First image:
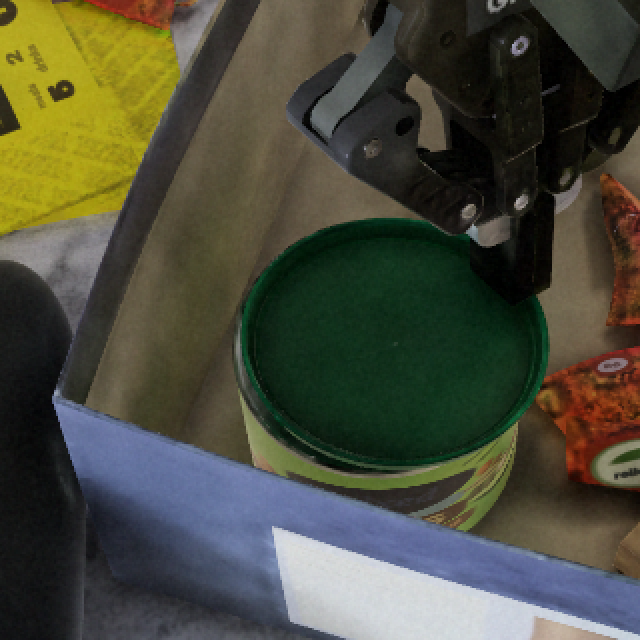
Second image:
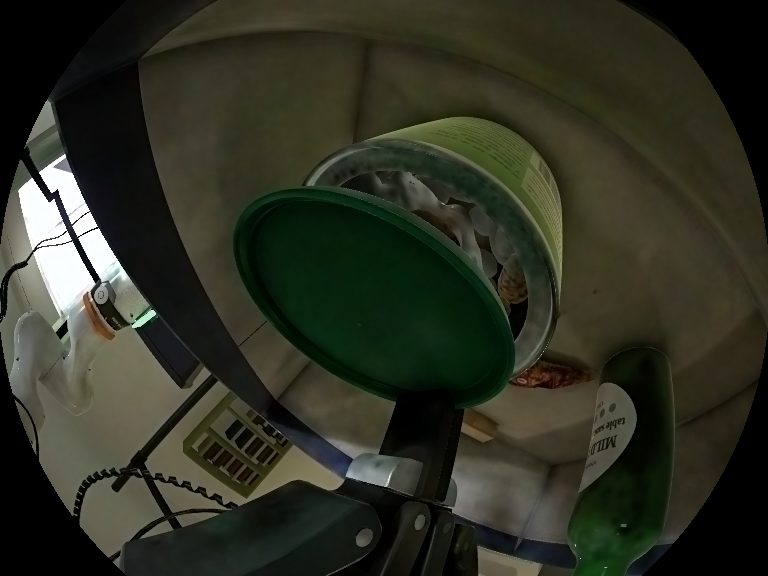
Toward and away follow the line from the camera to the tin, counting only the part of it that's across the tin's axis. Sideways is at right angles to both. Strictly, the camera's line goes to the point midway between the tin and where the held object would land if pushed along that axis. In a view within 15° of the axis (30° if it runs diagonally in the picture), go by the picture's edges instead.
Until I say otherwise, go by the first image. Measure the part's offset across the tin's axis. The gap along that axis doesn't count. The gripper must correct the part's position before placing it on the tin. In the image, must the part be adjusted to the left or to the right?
To the left

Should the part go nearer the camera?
No

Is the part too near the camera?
Yes

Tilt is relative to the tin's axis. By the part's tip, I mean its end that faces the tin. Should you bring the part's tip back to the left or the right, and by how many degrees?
The right, 4°

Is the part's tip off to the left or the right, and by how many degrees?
The left, 4°

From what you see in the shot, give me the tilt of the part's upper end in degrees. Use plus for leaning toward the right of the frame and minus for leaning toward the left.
4°

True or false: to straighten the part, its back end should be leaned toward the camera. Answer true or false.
true

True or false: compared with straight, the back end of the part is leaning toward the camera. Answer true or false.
false
